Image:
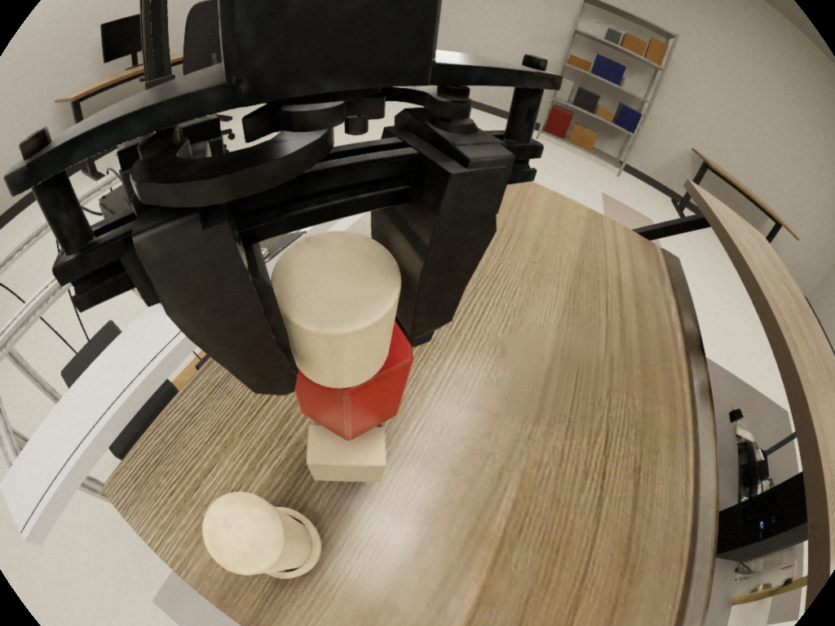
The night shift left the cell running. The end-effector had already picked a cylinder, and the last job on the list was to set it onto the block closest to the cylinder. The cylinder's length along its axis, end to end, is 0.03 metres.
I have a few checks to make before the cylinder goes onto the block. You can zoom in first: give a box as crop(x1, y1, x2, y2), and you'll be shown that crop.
crop(140, 150, 500, 510)
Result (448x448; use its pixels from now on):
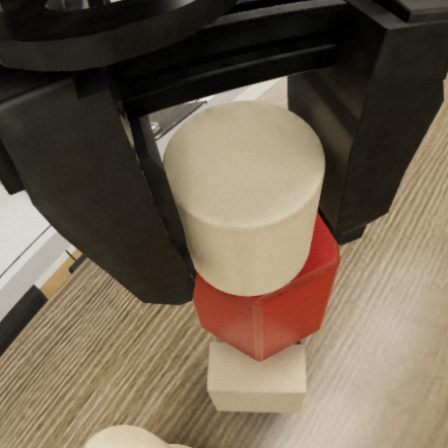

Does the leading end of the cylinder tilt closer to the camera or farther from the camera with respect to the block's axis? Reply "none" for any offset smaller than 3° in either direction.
Farther

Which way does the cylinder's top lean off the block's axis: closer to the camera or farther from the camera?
Closer

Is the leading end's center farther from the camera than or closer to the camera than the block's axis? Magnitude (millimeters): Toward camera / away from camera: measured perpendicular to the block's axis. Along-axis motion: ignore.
Closer, 7.2 mm

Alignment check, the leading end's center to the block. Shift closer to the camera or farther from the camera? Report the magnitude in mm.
Farther, 7.2 mm

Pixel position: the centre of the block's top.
[259, 222]

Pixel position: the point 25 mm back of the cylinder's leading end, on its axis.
[244, 173]

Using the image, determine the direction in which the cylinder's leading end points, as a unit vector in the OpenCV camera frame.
[-0.16, 0.55, 0.82]

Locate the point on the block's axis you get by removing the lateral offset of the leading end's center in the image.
[260, 214]

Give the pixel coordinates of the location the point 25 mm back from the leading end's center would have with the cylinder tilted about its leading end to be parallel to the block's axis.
[247, 159]

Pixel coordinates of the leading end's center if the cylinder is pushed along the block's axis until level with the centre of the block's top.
[248, 246]

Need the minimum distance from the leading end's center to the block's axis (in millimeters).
7.7 mm
